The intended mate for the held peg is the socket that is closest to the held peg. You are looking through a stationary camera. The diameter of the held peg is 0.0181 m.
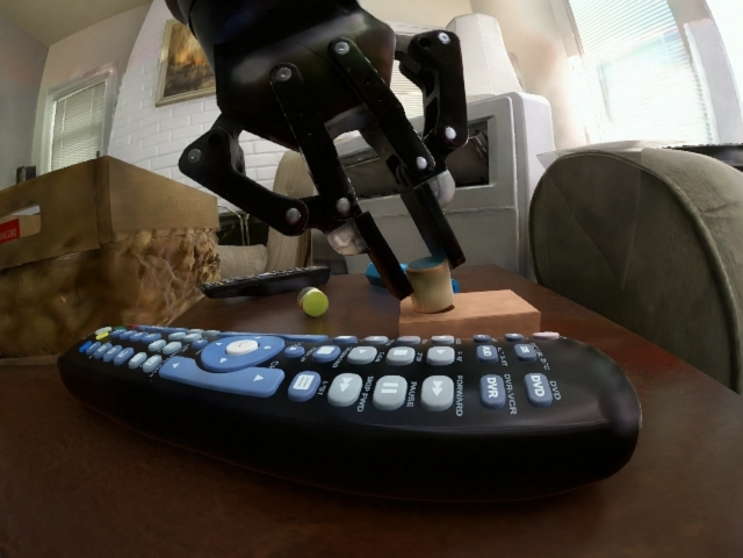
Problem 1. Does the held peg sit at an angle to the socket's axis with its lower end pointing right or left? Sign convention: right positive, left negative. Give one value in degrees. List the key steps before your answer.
Lower end at [433, 303]
10 mm back along its center line: [429, 282]
If it were straight, that would be at [432, 281]
The difference has a component of 3.2 px left
At about 2.35 px/mm, that's 3.2 / 2.35 = 1.4 mm
Its back end leans asin(1.4 / 10) = 8° that way, so its lower end points right
=> 8
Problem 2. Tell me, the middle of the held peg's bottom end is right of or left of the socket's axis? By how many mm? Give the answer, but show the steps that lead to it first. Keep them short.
Lower end at [433, 303], socket at [433, 307]
Gap along the axis ≈ 2.7 mm
Pushed straight in, it lands at [434, 309]
Its miss has a component of 0.5 px right
Scale that way ≈ 2.26 px/mm
Offset = 0.5 / 2.26 = 0.2 mm
=> Right, 0.2 mm
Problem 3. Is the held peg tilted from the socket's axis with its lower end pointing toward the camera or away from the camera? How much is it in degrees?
Away, 9°
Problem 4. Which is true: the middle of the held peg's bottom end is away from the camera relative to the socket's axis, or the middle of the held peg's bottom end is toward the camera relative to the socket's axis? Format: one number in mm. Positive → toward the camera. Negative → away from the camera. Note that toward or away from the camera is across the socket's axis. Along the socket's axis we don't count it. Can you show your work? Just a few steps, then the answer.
Lower end at [433, 303], socket at [433, 307]
Gap along the axis ≈ 2.7 mm
Pushed straight in, it lands at [434, 309]
Its miss has a component of 2.0 px toward the camera
Scale that way ≈ 0.62 px/mm
Offset = 2.0 / 0.62 = 3.2 mm
=> 3.2
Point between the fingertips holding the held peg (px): [426, 277]
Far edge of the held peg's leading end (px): [433, 295]
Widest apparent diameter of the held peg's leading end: 42 px
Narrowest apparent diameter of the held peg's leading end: 17 px
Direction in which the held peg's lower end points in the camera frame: [0.25, 0.92, 0.29]
